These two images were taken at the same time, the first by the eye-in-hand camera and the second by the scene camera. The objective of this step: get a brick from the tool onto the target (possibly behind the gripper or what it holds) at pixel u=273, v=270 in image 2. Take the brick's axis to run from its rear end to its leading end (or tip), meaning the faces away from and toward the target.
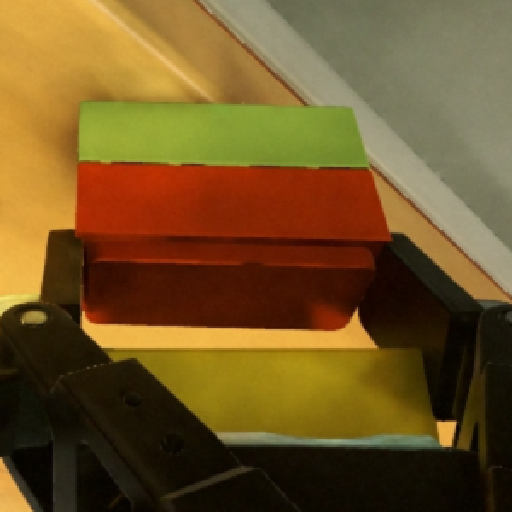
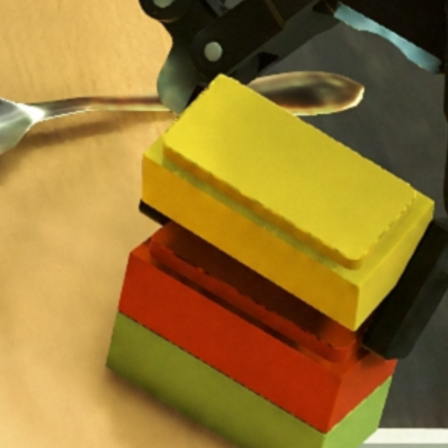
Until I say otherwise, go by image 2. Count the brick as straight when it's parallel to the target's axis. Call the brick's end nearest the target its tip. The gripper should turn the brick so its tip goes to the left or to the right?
So the tip goes to the left.
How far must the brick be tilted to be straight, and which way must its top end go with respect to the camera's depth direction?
17 degrees, top end away from the camera
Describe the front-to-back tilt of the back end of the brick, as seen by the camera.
Leaning toward the camera
